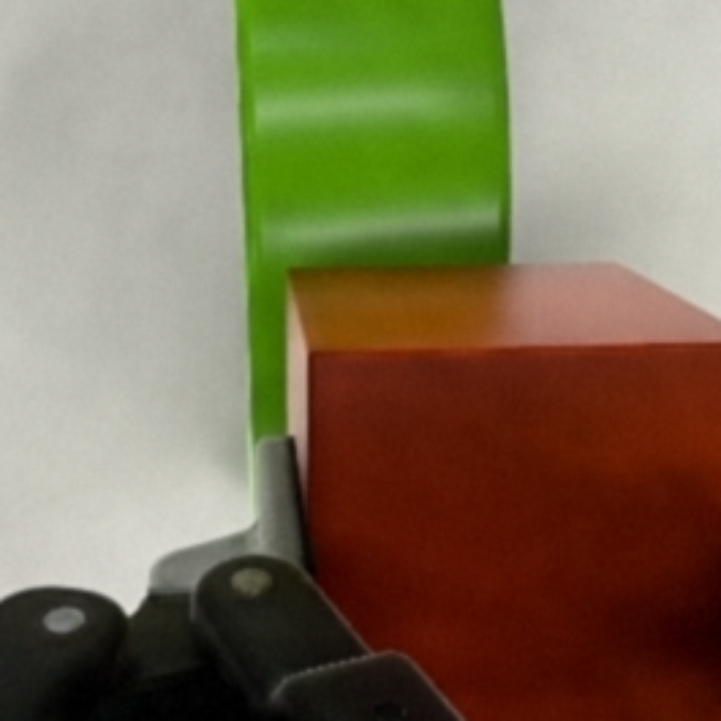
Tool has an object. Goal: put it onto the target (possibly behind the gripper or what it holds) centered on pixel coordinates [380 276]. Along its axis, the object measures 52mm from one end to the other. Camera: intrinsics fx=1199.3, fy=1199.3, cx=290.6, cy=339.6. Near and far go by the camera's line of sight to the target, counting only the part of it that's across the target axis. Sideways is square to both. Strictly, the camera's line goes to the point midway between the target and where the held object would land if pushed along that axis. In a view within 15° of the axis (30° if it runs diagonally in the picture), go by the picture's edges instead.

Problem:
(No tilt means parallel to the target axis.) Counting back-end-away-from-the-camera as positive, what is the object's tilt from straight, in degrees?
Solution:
-6 degrees
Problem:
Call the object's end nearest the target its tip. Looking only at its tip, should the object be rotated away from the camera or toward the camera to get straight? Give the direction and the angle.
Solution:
Toward the camera, 6°
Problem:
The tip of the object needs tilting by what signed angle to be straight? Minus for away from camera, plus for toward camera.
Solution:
+6°
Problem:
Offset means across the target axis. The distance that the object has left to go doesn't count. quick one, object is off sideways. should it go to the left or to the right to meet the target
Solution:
to the left
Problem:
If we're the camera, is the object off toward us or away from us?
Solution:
away from us
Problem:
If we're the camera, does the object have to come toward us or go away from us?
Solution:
toward us
